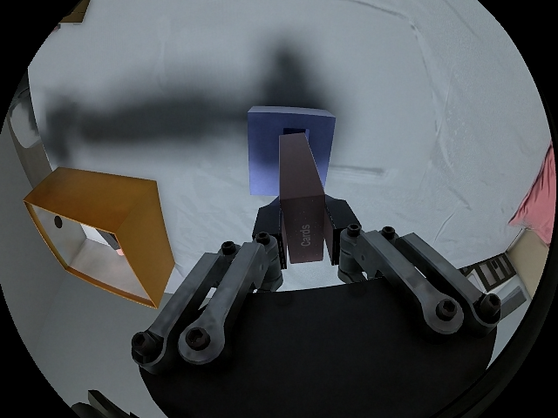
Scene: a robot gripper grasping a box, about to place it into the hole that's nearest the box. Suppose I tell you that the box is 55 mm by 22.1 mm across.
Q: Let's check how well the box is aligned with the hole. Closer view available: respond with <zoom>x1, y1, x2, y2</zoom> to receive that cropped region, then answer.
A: <zoom>190, 80, 390, 280</zoom>
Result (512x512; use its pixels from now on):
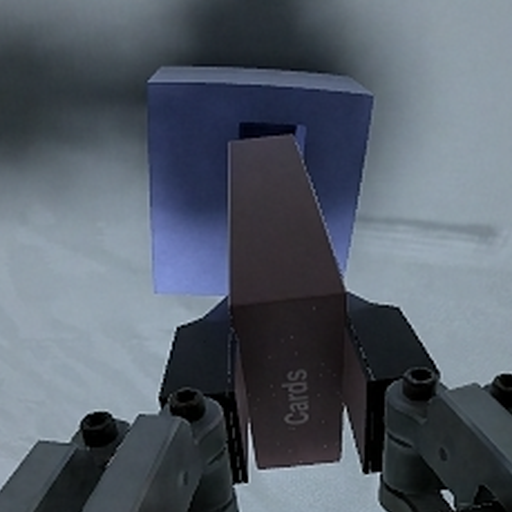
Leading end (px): (268, 208)
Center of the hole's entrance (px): (267, 193)
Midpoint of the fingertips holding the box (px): (281, 295)
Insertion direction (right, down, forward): [0.00, -0.61, 0.79]
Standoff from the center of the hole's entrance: 26 mm
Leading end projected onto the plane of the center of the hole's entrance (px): (264, 182)
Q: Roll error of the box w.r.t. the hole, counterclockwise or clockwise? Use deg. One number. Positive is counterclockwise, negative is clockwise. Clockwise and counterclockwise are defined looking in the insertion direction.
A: 10
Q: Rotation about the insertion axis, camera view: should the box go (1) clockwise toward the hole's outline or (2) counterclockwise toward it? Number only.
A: 1
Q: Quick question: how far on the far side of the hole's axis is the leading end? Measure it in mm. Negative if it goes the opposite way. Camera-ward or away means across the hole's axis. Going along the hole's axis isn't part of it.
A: -5
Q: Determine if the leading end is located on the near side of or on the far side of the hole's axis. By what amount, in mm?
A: 5 mm to the near side
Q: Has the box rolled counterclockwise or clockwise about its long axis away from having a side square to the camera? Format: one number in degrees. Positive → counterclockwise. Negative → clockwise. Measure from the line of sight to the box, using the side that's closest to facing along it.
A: -2
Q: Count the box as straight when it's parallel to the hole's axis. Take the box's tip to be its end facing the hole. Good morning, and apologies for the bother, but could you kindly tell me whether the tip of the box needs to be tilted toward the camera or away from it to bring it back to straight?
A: Away
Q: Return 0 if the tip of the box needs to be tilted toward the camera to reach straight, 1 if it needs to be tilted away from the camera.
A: 1
